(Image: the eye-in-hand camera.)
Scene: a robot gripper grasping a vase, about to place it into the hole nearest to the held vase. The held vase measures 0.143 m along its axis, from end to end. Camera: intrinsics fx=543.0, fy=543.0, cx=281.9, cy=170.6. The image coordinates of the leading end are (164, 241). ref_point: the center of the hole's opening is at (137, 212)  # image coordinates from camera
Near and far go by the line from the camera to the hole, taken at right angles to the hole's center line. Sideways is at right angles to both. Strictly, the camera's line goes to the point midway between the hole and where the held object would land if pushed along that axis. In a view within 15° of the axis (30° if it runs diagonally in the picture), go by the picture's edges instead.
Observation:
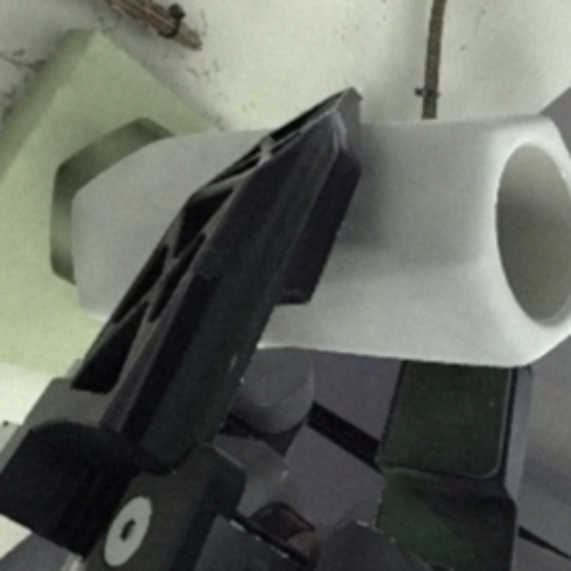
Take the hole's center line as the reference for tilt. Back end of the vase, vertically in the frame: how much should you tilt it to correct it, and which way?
12°, down

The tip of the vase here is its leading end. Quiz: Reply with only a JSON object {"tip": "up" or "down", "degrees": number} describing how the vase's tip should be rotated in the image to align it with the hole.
{"tip": "up", "degrees": 12}

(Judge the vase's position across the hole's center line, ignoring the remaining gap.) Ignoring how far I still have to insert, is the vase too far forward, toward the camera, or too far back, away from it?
It's too far back.

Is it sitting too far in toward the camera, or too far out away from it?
Too far out away from it

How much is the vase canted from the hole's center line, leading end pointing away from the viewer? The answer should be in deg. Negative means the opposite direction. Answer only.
14

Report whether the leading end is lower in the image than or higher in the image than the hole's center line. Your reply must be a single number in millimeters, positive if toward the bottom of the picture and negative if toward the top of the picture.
6.0

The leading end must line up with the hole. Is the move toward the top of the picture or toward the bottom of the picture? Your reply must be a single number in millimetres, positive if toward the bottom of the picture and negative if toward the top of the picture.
-6.0
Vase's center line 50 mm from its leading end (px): (239, 239)
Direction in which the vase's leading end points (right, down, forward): [-0.62, 0.11, 0.77]
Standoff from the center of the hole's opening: 19.8 mm
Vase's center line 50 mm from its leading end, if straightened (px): (255, 283)
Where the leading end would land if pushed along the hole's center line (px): (136, 228)
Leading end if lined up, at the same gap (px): (165, 224)
